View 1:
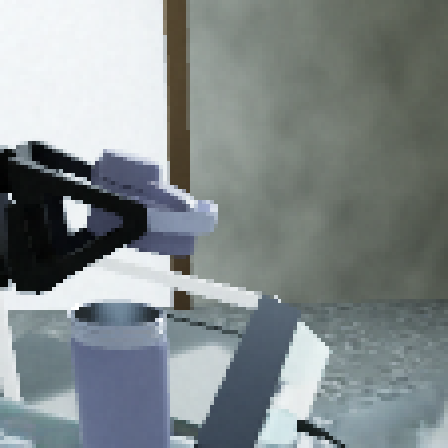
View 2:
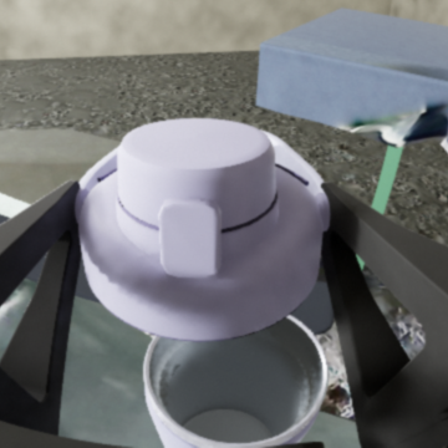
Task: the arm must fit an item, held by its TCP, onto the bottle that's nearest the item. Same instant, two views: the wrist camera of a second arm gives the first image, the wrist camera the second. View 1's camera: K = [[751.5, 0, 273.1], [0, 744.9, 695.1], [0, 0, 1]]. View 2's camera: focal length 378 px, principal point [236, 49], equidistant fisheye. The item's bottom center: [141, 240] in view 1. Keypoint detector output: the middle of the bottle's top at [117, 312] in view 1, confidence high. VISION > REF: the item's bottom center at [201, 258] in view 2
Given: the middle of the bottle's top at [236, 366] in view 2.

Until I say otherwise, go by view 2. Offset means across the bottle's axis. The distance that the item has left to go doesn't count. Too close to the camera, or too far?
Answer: Too far.
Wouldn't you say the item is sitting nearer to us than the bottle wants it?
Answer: No
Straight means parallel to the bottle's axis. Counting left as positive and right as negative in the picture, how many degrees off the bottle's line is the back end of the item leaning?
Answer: 2°
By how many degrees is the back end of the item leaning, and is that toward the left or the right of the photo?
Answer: 2°, toward the left.
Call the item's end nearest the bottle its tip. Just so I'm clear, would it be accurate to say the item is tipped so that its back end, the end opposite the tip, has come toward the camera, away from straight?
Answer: No
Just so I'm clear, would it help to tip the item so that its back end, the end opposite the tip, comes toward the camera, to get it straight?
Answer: Yes
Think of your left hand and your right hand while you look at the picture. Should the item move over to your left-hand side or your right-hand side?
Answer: It should move over to the right-hand side.
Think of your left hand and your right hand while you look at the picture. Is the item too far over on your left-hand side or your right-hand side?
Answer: It's too far over on the left-hand side.
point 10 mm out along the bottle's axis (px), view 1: [116, 296]
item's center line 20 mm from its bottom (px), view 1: [145, 205]
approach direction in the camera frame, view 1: [-0.06, 0.75, 0.66]
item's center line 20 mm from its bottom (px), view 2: [200, 203]
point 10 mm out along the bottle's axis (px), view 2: [238, 354]
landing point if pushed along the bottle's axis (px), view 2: [202, 326]
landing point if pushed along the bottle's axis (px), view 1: [145, 308]
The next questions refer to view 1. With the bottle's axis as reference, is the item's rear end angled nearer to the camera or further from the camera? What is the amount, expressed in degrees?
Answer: 1° further
